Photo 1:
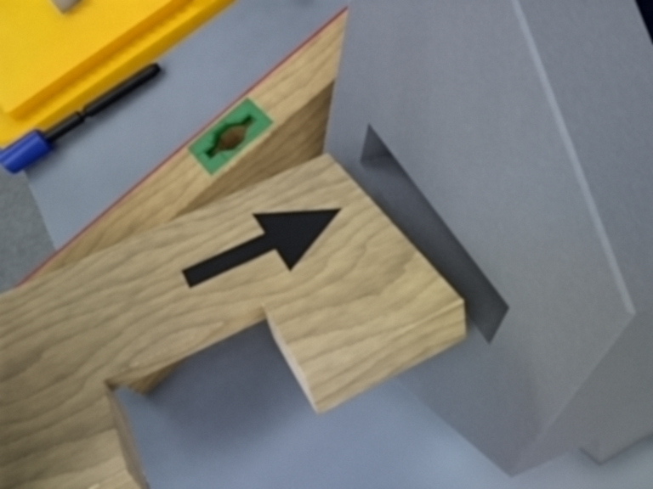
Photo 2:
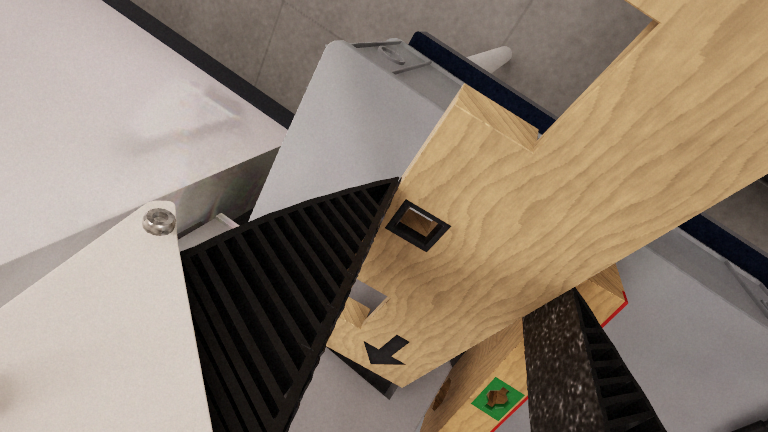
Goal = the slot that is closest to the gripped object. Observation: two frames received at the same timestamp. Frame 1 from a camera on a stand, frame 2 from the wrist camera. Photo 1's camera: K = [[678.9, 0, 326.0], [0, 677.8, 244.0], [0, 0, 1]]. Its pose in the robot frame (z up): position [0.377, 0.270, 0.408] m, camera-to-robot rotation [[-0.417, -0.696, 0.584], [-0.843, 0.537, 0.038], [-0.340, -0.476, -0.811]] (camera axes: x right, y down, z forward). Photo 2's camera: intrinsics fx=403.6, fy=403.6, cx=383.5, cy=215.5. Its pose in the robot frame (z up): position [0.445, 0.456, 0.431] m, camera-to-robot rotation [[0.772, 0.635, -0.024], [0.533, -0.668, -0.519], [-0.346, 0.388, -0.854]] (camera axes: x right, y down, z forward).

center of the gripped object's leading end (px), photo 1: x=389, y=234
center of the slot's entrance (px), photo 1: x=423, y=224
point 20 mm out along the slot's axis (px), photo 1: x=360, y=240
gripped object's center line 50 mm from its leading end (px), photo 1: x=219, y=314
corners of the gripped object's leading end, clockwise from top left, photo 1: x=328, y=152, x=464, y=300, x=466, y=338, x=336, y=187
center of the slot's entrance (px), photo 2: x=352, y=352
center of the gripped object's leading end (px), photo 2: x=355, y=350
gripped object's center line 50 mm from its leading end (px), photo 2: x=387, y=320
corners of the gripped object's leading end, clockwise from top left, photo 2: x=310, y=312, x=408, y=367, x=402, y=388, x=299, y=331
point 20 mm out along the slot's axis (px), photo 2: x=359, y=349
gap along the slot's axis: 11.1 mm
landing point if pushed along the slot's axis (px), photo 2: x=352, y=351
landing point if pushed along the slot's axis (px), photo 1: x=424, y=226
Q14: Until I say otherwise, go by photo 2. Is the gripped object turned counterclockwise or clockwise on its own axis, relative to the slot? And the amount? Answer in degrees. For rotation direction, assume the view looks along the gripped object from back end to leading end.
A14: counterclockwise, 11°
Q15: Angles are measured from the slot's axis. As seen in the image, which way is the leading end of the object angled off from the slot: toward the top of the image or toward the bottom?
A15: bottom
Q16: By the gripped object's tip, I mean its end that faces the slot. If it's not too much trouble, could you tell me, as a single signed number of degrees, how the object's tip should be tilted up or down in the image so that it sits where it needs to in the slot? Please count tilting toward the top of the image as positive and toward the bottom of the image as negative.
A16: +13°
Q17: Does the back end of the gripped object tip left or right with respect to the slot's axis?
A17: right
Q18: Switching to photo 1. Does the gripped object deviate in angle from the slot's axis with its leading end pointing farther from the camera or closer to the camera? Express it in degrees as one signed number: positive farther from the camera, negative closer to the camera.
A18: -10
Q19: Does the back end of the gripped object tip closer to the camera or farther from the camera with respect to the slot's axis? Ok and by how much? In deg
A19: farther, 10°
